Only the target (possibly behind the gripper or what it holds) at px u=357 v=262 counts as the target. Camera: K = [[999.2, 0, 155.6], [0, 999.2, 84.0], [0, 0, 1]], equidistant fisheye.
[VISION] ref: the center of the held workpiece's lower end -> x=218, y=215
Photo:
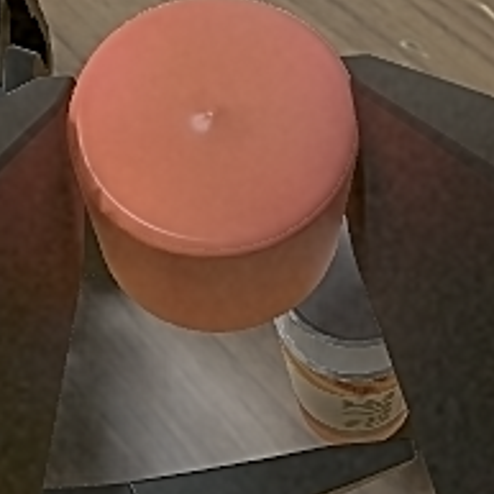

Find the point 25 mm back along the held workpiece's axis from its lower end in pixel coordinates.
x=213, y=111
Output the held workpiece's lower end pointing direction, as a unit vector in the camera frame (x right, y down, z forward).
[0.08, 0.49, 0.87]
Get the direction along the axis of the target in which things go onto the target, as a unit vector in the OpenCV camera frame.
[0.18, 0.47, 0.86]
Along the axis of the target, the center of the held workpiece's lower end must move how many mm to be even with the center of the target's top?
30.3 mm
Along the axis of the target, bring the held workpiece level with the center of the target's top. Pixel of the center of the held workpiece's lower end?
x=246, y=292
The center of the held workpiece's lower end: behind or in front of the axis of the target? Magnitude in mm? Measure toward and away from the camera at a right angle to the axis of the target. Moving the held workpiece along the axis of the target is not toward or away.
In front, 1.6 mm
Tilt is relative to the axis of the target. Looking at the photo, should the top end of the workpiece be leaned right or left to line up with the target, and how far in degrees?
Left, 6°
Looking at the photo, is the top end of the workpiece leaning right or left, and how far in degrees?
Right, 6°
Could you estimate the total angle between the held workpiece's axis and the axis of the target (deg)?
6°
